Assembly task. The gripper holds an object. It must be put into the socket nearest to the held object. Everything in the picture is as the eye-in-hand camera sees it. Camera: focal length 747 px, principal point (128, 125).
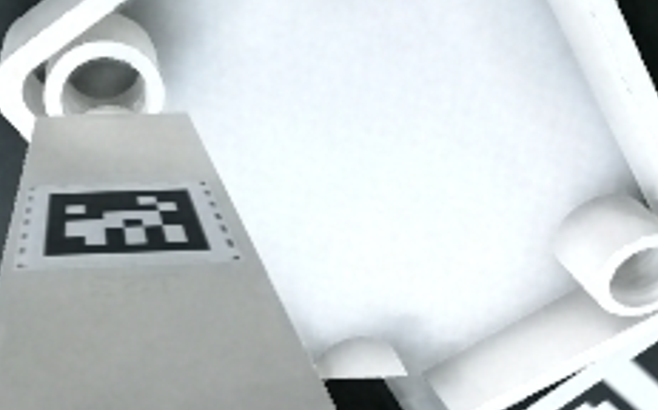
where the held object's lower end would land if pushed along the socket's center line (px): (105, 93)
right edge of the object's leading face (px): (152, 142)
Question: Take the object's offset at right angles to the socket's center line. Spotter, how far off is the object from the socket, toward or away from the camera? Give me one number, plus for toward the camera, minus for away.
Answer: +1.8 mm
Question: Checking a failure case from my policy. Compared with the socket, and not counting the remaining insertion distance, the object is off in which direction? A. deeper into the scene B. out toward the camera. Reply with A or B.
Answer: B
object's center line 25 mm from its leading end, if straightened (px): (113, 202)
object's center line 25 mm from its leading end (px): (113, 183)
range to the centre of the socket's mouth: 20.3 cm
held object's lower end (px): (109, 145)
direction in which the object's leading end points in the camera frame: [-0.06, -0.28, 0.96]
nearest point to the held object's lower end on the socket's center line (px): (109, 152)
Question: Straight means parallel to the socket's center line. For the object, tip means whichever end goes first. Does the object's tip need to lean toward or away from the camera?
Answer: It needs to lean toward the camera.
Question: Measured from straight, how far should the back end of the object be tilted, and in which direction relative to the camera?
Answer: 9.9°, away from the camera
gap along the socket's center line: 30.4 mm
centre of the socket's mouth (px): (105, 99)
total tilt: 9.9°
